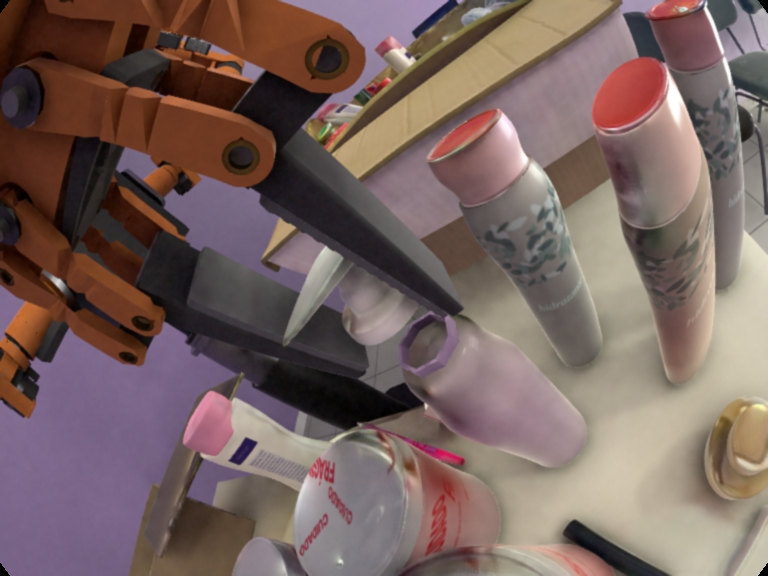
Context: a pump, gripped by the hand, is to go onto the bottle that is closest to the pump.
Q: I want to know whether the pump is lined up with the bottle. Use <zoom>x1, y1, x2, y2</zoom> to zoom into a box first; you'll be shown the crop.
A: <zoom>260, 190, 500, 430</zoom>
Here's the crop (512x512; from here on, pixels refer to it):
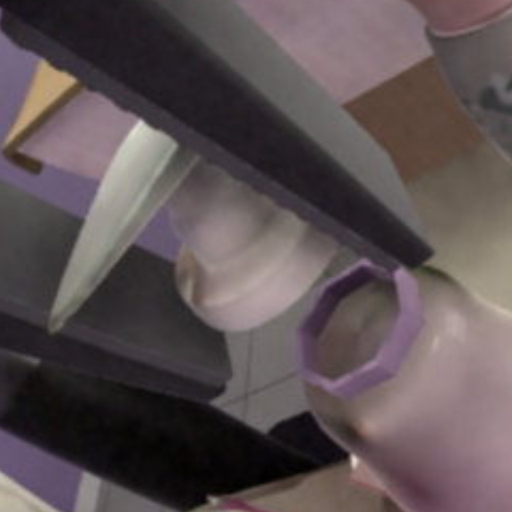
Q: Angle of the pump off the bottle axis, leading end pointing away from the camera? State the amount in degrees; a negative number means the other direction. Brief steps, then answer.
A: If it were straight, the pump would be seen about 59° from end-on
It's seen about 58° from end-on
Its back end leans 59 - 58 = 1° towards the camera, so its leading end points away from the camera
So: 1
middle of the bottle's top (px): [347, 320]
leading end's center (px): [271, 250]
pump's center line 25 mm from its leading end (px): [159, 153]
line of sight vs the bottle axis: 51°
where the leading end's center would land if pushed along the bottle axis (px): [354, 313]
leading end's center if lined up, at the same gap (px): [264, 259]
